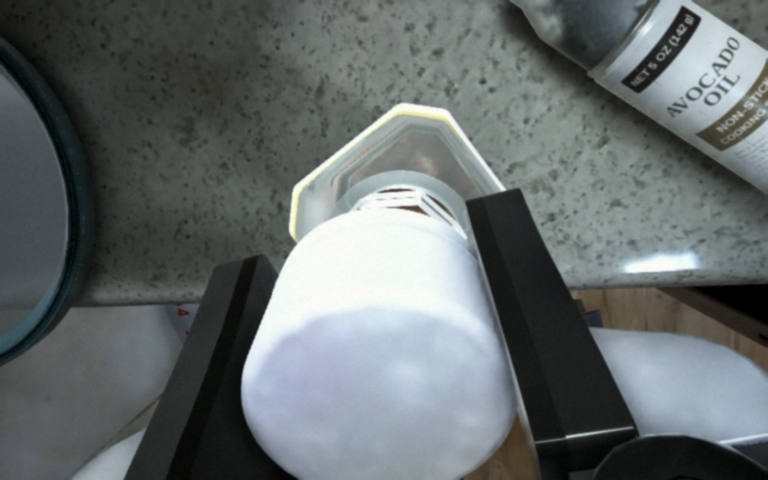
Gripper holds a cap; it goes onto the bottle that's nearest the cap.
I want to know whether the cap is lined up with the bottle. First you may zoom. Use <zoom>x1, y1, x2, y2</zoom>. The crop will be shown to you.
<zoom>190, 80, 580, 470</zoom>
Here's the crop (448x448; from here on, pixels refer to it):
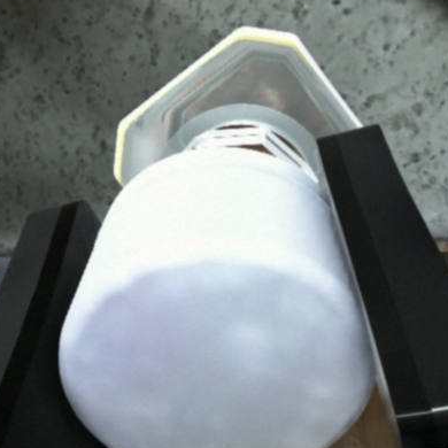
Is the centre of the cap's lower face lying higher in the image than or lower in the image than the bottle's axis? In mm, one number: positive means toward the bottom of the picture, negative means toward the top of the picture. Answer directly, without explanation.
+2.8
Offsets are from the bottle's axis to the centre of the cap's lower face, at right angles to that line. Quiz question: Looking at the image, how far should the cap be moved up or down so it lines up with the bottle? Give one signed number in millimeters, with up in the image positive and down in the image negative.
+2.8 mm
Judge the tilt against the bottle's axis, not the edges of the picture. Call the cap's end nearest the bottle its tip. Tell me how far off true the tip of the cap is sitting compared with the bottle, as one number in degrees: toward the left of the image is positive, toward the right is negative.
3°
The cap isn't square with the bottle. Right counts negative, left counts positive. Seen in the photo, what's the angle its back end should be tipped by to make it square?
3°
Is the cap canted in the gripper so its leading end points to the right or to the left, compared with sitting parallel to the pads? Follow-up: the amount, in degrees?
1 degree left
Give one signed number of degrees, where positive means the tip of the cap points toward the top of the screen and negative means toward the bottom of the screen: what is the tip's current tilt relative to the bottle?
14
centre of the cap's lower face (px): (223, 256)
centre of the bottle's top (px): (234, 219)
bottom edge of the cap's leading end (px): (224, 352)
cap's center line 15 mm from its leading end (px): (219, 332)
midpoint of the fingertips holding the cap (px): (220, 221)
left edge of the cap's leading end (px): (102, 256)
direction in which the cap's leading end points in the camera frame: [0.03, -0.40, 0.91]
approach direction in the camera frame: [0.09, -0.16, 0.98]
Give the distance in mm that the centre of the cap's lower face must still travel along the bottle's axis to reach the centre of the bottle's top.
Hard to tell from nearly end-on: probably 3 to 14 mm. A side view would help.
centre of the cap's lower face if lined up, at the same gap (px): (230, 235)
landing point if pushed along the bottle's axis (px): (228, 238)
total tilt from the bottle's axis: 15 degrees
